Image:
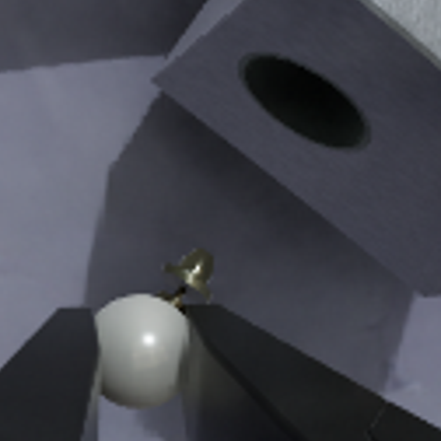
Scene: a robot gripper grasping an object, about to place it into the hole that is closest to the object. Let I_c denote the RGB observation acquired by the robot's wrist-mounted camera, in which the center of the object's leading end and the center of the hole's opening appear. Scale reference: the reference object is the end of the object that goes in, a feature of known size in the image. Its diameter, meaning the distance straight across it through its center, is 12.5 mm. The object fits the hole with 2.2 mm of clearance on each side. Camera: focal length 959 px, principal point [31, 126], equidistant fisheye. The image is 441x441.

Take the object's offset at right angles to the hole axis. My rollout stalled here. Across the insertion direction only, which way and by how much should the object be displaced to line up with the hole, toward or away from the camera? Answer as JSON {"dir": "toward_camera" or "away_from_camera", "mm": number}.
{"dir": "toward_camera", "mm": 3}
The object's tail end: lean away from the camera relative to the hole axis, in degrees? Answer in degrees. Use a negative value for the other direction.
0
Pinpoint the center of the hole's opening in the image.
[303, 103]
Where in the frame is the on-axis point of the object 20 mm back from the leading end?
[109, 395]
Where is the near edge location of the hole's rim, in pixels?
[320, 76]
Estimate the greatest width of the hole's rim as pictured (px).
139 px
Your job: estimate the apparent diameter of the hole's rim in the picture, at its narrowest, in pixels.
60 px
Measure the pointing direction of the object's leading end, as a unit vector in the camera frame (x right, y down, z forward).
[0.58, -0.77, 0.26]
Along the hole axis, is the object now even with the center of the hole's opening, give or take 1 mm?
no
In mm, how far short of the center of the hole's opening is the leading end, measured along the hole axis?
21 mm
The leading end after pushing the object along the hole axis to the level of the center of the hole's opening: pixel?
[298, 111]
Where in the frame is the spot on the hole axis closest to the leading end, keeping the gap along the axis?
[210, 247]
